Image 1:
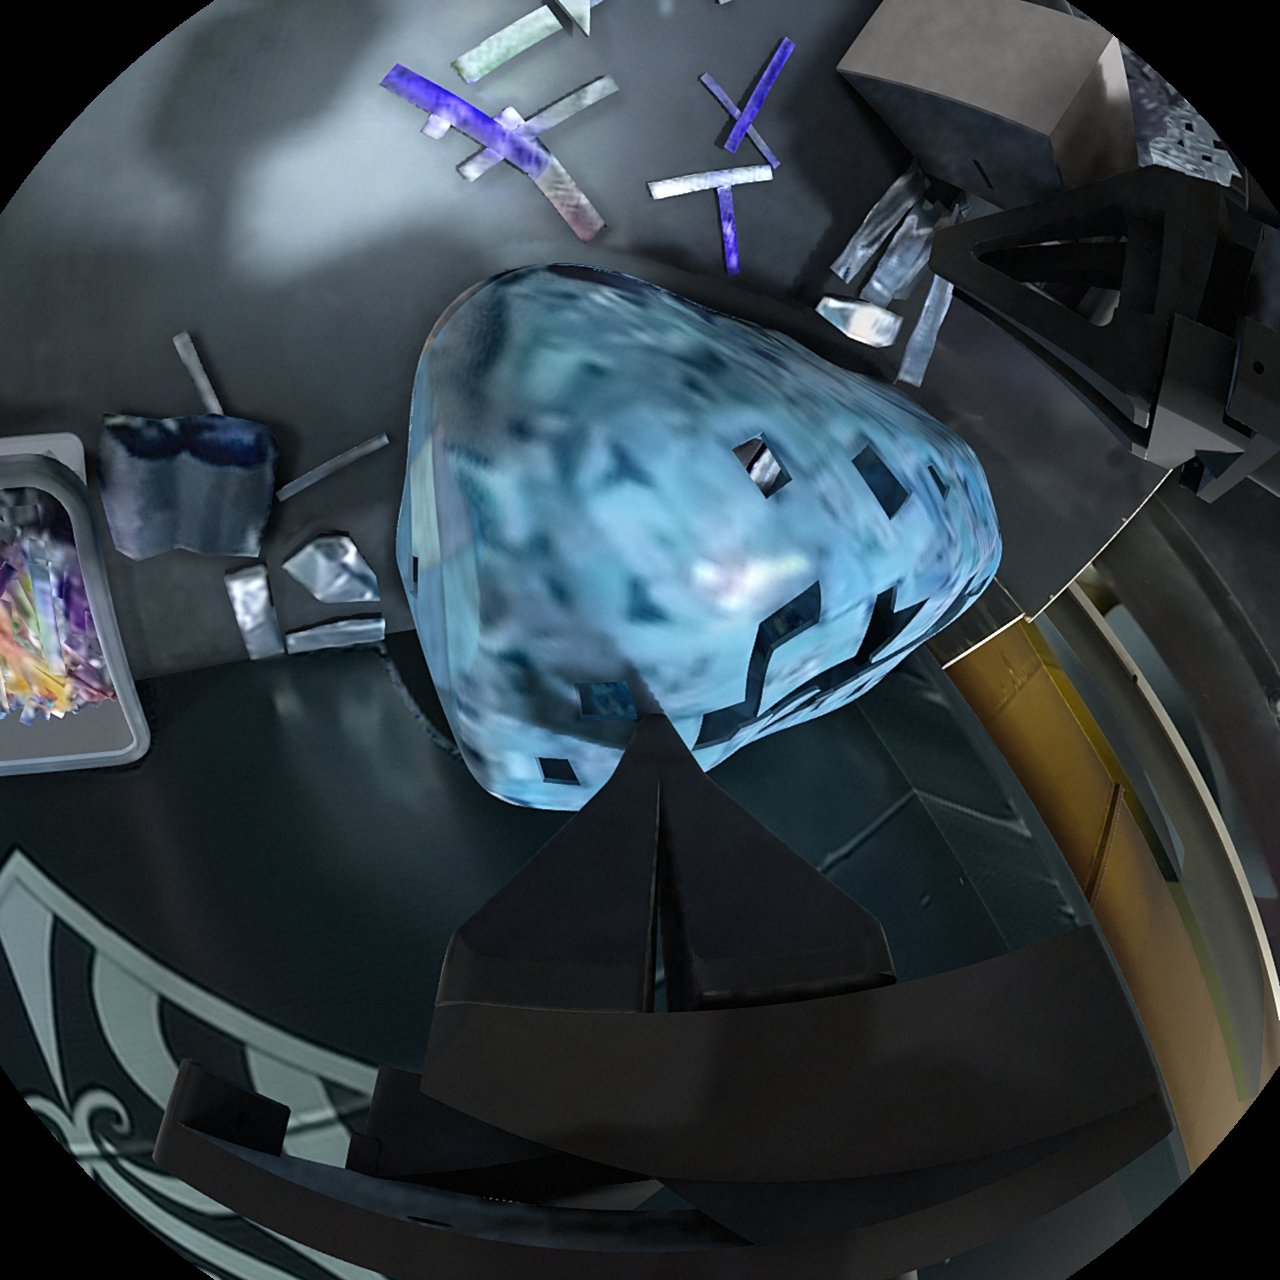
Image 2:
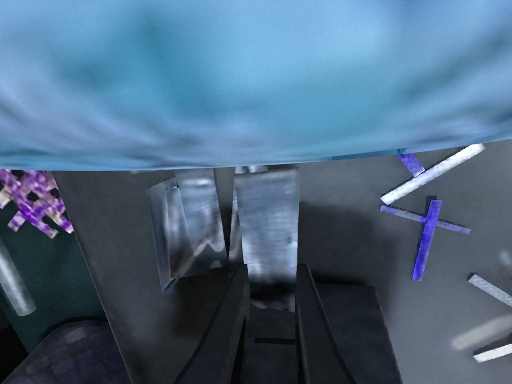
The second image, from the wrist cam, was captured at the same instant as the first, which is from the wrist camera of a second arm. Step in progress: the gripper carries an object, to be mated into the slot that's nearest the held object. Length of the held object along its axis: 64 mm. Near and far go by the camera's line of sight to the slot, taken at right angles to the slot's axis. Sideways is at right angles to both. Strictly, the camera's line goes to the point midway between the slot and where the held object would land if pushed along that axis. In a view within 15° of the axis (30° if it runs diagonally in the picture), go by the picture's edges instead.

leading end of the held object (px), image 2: [272, 310]
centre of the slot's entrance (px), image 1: [983, 174]
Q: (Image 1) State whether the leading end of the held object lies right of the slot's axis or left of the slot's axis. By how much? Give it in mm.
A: 2.4 mm right
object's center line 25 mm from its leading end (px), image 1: [945, 279]
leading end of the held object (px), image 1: [964, 216]
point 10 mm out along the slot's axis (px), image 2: [276, 321]
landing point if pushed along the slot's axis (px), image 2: [273, 345]
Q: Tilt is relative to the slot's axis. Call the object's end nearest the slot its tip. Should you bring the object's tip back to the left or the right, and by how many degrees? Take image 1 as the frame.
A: The right, 14°
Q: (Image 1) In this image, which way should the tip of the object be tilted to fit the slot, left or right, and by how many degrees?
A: Right, 14 degrees
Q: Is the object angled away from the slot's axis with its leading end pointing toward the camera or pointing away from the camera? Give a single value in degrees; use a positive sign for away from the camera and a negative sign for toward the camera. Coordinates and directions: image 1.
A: +9
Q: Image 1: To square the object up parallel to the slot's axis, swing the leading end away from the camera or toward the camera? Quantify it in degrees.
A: 9° toward
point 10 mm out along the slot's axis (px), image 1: [969, 195]
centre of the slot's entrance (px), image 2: [277, 341]
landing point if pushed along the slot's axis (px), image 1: [990, 179]
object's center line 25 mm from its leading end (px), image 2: [270, 268]
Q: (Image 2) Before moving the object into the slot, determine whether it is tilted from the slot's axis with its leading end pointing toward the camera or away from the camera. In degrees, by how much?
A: 16° away
